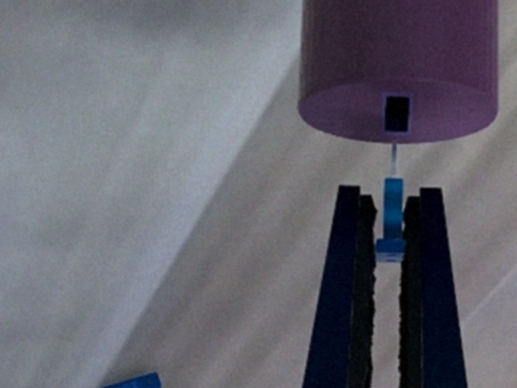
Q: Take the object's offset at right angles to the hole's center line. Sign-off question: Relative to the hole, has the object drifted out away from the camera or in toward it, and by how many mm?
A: Out away from the camera, 4.5 mm
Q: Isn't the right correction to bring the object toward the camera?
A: Yes
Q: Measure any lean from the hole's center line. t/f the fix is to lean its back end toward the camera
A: true
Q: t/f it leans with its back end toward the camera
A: false
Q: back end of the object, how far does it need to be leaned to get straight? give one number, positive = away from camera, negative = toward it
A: -5°
